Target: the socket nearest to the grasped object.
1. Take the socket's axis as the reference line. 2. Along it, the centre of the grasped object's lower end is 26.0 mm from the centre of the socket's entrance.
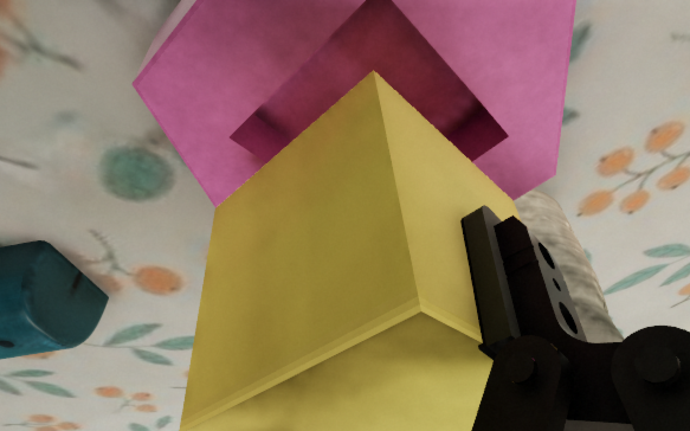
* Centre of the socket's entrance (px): (373, 137)
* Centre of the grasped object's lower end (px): (369, 204)
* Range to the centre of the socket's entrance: 16.7 cm
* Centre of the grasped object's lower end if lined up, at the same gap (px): (381, 185)
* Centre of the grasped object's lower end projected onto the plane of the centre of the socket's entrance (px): (363, 156)

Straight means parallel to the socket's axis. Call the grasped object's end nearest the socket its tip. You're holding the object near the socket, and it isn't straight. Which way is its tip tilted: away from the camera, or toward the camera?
toward

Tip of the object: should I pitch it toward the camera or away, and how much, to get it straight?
Away, 3°

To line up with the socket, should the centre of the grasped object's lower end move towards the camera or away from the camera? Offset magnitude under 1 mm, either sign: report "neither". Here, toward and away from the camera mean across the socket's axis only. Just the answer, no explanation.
Towards

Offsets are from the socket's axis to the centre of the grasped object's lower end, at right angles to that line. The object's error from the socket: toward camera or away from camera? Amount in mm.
Away from camera, 7.8 mm.
